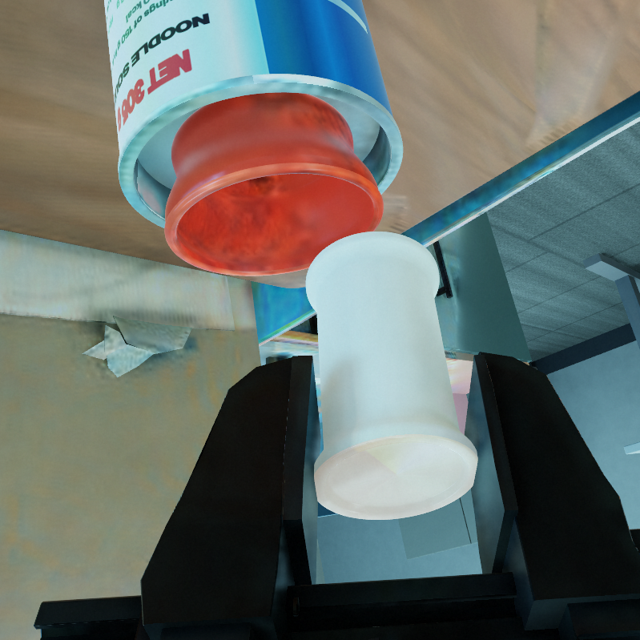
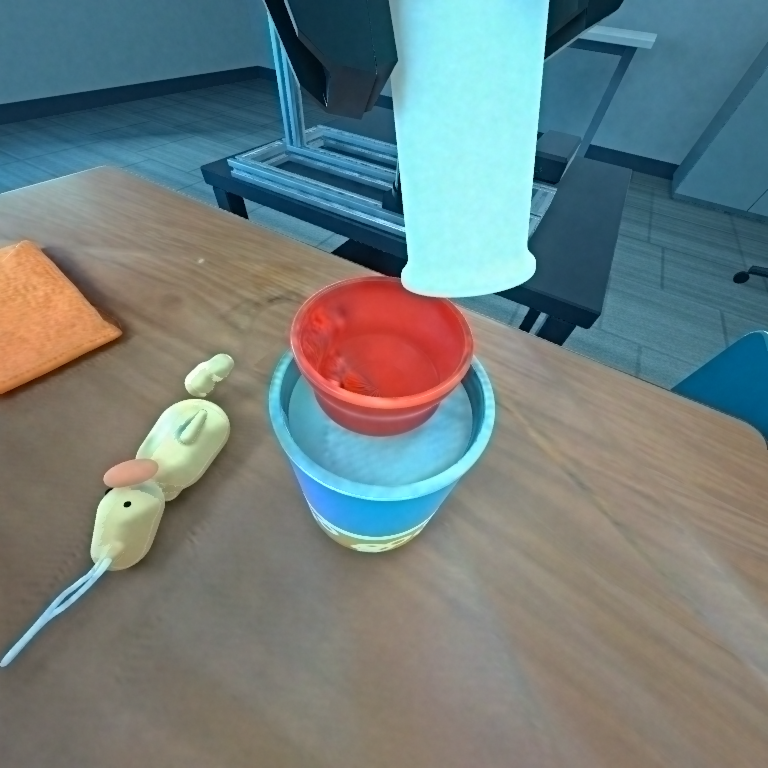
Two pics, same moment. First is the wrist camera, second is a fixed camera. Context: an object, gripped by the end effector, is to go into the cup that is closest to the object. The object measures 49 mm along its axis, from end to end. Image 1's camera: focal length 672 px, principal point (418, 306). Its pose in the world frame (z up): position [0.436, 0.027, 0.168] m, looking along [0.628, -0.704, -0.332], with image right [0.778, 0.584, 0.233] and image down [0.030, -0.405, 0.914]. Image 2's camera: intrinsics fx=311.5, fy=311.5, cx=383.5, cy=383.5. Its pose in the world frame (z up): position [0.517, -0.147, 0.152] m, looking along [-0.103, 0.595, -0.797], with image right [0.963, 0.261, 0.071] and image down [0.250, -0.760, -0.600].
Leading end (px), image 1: (372, 280)
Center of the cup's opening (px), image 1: (279, 230)
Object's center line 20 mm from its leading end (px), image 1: (381, 350)
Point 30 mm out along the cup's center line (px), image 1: (303, 357)
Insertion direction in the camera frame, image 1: [-0.23, -0.91, 0.33]
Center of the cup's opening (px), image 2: (383, 328)
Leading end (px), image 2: (465, 275)
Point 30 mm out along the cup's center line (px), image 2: (395, 206)
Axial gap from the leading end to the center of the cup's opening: 14.9 mm
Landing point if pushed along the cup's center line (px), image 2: (449, 324)
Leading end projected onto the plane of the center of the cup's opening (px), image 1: (359, 221)

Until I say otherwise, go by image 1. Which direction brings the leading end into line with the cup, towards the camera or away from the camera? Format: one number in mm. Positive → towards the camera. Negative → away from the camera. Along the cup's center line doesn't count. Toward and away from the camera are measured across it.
+3.0

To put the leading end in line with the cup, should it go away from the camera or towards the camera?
Towards

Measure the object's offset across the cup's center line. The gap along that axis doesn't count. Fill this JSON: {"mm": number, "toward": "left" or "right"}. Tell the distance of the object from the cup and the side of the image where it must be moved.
{"mm": 17.7, "toward": "left"}

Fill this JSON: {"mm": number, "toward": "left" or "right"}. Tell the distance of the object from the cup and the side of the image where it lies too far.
{"mm": 17.7, "toward": "right"}

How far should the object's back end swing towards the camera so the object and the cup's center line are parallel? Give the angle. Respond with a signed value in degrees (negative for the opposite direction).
-22

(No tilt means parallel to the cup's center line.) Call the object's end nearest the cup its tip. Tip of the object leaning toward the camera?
No

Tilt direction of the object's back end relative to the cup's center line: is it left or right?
Left

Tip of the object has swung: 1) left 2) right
2

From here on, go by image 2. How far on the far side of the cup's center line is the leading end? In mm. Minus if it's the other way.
+6.5

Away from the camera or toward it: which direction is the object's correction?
Toward the camera.

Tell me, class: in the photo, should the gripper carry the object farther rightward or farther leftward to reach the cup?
It should carry it farther leftward.

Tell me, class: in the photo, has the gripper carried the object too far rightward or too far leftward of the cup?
It has carried it too far rightward.

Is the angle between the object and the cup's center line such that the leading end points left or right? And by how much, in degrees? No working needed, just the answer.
Right, 16 deg

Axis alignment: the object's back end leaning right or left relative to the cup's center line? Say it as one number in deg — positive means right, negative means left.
-16
